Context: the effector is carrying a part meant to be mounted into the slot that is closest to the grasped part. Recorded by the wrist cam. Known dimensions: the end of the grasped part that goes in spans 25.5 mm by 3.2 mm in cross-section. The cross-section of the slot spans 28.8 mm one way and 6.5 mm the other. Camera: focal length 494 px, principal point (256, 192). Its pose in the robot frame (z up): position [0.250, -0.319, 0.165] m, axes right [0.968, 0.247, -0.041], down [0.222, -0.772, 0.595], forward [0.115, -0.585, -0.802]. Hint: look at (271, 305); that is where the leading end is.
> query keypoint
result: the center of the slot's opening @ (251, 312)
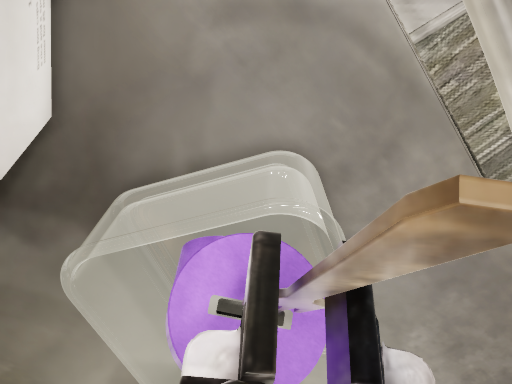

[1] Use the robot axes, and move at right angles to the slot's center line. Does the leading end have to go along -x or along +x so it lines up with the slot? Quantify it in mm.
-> 7.4 mm -x

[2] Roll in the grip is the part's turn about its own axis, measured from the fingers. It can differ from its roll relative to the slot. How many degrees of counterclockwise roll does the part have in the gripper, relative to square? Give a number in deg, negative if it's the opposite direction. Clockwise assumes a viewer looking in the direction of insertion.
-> -1.0

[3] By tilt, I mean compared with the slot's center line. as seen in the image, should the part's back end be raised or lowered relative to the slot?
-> it should be raised.

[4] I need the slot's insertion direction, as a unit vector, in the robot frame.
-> [0.00, -0.85, -0.53]

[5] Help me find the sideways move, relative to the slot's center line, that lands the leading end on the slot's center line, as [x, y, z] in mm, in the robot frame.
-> [-7.4, -1.9, 3.0]

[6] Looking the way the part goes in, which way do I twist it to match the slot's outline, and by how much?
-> Clockwise, 3.3°

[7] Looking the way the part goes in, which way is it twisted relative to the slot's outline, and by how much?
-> Counterclockwise, 3.3°

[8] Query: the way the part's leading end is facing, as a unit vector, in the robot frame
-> [0.07, -0.80, -0.60]

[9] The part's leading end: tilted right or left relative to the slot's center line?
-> right

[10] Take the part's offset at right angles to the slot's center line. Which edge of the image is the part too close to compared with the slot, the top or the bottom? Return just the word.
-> top

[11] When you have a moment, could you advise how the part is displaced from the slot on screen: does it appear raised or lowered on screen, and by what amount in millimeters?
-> Raised, 2.3 mm

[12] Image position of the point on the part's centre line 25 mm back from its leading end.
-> (280, 301)

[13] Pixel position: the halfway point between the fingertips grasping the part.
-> (303, 254)

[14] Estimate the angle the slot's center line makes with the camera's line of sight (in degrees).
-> 12.1

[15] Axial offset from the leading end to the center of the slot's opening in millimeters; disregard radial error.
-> Can't tell exactly from nearly end-on: about 0 to 8 mm. A side view would settle it.

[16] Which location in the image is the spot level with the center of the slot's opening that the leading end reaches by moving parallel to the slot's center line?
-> (269, 307)
